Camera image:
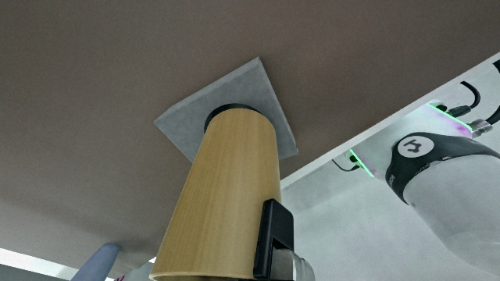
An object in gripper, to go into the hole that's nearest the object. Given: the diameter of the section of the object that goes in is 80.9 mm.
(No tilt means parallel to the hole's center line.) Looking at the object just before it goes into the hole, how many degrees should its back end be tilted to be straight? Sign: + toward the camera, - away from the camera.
+7.5°

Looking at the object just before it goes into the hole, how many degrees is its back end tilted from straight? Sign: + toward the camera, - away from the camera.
-7.5°

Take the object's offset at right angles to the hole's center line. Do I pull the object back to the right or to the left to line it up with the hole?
left

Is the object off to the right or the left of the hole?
It's off to the right.

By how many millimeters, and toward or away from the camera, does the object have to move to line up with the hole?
4.0 mm away from the camera.

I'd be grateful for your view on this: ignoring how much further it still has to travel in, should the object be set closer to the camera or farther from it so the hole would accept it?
farther

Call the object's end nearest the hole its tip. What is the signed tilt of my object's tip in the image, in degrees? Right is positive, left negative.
-1.9°
